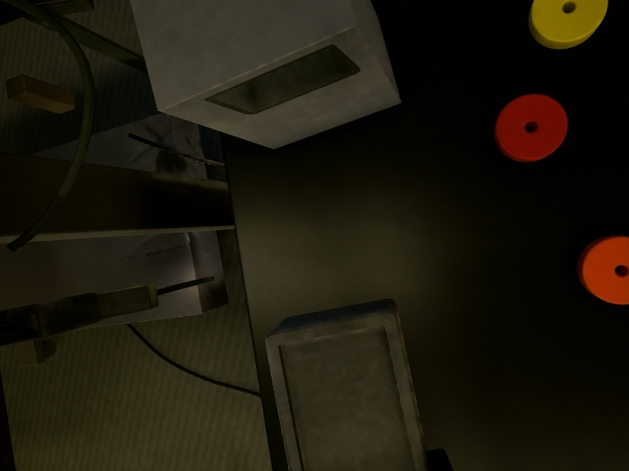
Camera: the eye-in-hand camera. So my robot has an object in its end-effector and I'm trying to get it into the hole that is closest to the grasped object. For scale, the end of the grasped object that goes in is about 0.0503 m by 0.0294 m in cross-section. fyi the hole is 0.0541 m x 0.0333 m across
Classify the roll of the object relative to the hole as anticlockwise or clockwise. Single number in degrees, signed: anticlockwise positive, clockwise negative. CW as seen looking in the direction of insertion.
-14

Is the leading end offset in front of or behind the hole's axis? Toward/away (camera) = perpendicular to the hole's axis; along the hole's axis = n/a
In front

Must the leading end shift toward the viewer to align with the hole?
No

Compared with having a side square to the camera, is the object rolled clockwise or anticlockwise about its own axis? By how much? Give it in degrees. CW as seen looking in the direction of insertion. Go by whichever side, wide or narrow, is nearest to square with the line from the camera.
Anticlockwise, 5°

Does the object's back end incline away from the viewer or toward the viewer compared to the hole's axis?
Away

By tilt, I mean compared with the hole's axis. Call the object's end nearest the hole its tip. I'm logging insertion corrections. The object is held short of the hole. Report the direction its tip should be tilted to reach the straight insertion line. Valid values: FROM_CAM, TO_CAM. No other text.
FROM_CAM
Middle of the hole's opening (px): [285, 84]
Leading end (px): [332, 313]
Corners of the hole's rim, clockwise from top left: [211, 97], [333, 45], [354, 73], [249, 114]
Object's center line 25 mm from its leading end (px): [346, 377]
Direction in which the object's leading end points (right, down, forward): [-0.20, -0.98, 0.01]
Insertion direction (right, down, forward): [-0.26, -0.97, 0.04]
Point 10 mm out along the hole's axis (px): [291, 107]

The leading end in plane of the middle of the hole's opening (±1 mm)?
No
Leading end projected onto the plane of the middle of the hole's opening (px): [269, 75]
